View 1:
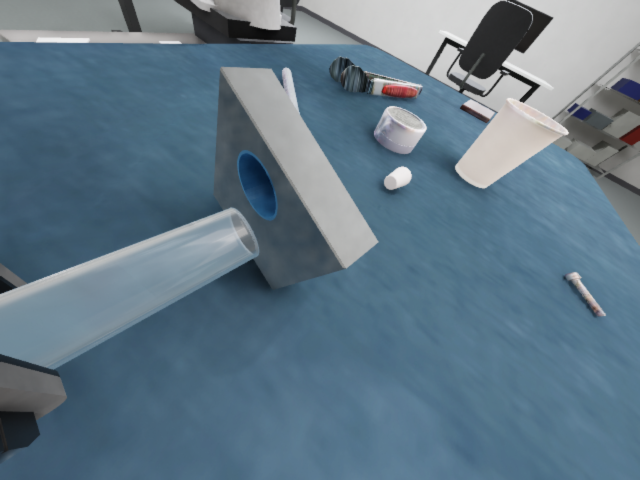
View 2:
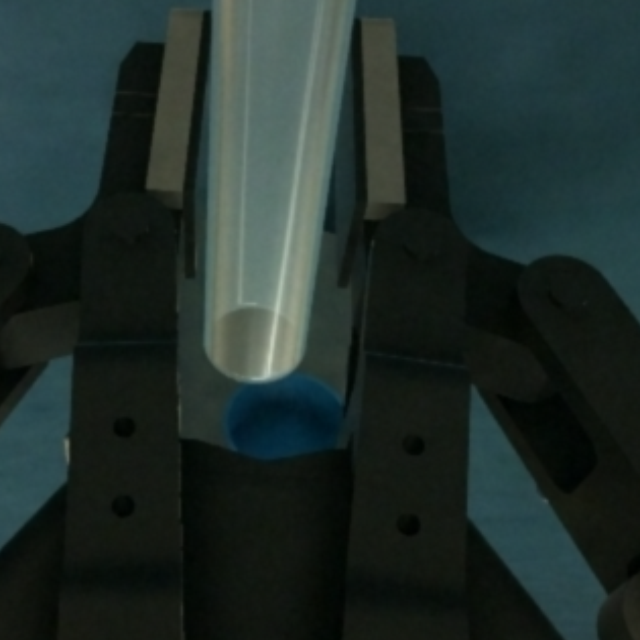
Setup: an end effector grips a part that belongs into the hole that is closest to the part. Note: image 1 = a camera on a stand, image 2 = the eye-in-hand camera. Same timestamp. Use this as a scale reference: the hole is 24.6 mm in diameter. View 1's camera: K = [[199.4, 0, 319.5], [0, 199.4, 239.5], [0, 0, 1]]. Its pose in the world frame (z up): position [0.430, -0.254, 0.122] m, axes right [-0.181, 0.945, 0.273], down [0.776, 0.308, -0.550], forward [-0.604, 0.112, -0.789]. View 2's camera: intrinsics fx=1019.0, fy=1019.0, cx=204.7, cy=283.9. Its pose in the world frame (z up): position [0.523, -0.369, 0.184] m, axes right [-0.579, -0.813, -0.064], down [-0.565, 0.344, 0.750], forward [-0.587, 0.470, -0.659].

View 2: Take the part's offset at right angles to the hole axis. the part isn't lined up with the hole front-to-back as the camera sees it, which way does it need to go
forward, toward the camera

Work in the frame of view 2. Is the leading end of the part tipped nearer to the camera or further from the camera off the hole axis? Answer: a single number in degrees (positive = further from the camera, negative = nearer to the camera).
-0.3

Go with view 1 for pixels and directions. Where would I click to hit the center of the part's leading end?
(244, 232)

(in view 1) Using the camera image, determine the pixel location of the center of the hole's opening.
(256, 188)

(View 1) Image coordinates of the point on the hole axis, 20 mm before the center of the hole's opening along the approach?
(201, 206)

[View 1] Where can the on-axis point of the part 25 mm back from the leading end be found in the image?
(173, 265)

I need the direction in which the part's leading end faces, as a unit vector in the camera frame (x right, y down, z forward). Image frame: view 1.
[0.71, -0.45, 0.55]

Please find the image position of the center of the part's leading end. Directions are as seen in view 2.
(254, 343)

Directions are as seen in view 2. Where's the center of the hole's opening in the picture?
(287, 423)

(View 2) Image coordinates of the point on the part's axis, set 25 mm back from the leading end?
(261, 261)

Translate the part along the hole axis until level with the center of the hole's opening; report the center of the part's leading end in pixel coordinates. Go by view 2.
(252, 371)

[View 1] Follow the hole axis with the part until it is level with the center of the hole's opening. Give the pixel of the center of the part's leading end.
(266, 222)

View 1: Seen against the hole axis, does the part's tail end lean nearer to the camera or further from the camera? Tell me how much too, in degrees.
Further, 0.2°

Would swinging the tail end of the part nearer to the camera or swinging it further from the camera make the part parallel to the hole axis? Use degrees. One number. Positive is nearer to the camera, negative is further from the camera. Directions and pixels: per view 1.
0.2
